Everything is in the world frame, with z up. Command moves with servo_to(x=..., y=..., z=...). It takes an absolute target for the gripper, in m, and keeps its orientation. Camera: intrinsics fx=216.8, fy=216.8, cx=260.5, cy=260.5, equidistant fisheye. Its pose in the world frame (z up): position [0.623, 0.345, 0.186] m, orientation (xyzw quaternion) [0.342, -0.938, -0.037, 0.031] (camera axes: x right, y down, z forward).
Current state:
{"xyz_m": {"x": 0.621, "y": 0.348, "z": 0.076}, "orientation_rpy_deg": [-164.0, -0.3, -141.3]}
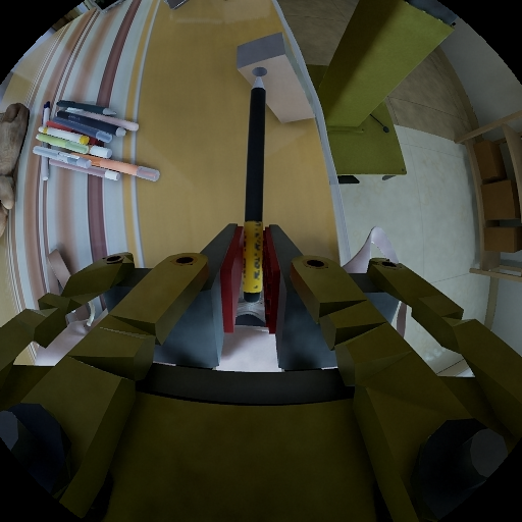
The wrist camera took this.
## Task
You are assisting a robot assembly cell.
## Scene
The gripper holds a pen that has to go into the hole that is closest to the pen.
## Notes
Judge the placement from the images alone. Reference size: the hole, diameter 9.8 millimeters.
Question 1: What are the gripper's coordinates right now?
{"x": 0.621, "y": 0.348, "z": 0.076}
